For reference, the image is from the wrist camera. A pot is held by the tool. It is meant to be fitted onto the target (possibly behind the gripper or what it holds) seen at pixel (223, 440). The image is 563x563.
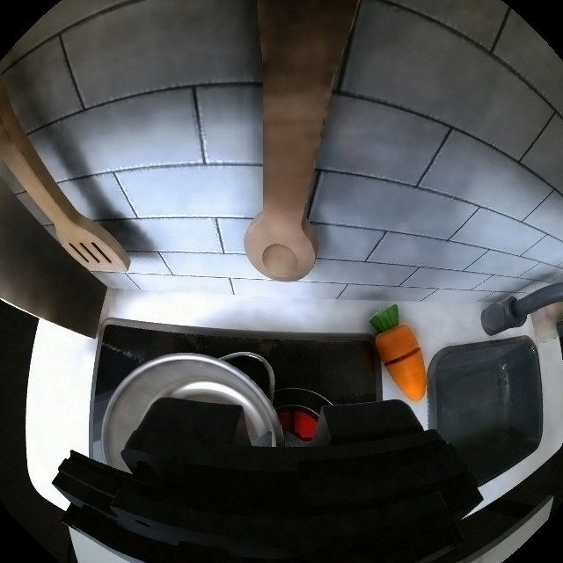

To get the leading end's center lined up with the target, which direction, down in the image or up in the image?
up

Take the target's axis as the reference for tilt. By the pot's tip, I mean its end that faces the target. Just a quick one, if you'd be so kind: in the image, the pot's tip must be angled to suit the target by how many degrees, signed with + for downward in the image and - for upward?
-12°

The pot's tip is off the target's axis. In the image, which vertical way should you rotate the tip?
Up

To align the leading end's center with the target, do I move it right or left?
right

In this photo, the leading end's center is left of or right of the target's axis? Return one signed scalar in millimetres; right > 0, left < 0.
-13

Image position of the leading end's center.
(204, 444)

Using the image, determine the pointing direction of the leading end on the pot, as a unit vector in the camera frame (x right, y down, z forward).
[-0.02, 0.60, 0.80]

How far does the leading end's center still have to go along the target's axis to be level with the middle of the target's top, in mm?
Can't tell exactly from nearly end-on: roughly 0 to 22 mm. A side view would settle it.

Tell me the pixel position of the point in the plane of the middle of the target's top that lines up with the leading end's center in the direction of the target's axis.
(208, 441)

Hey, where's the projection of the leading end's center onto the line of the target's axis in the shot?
(221, 443)
